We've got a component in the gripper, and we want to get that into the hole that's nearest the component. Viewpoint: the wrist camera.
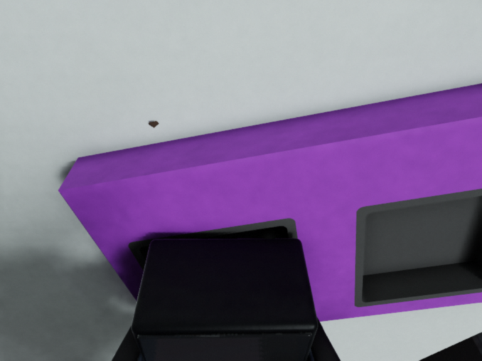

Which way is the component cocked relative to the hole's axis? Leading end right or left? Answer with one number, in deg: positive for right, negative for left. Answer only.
0

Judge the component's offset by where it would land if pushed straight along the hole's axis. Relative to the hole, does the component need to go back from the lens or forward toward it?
Back from the lens, 4.1 mm.

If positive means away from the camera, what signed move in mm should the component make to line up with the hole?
+4.1 mm

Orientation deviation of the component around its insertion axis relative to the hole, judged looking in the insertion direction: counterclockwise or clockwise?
clockwise

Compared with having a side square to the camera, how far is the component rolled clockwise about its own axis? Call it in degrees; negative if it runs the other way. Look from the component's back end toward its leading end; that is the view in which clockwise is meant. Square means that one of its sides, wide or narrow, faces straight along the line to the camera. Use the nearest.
-1

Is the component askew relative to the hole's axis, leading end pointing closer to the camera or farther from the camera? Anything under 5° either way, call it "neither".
neither

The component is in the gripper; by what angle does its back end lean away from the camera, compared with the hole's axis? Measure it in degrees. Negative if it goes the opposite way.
1

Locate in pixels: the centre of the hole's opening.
[227, 282]

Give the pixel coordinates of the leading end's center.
[226, 281]

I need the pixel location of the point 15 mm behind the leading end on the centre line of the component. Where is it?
[226, 320]

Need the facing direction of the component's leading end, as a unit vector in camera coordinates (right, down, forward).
[-0.02, -0.65, 0.76]

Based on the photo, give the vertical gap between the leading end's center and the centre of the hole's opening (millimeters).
2.3

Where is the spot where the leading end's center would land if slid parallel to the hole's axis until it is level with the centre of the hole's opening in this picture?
[226, 275]
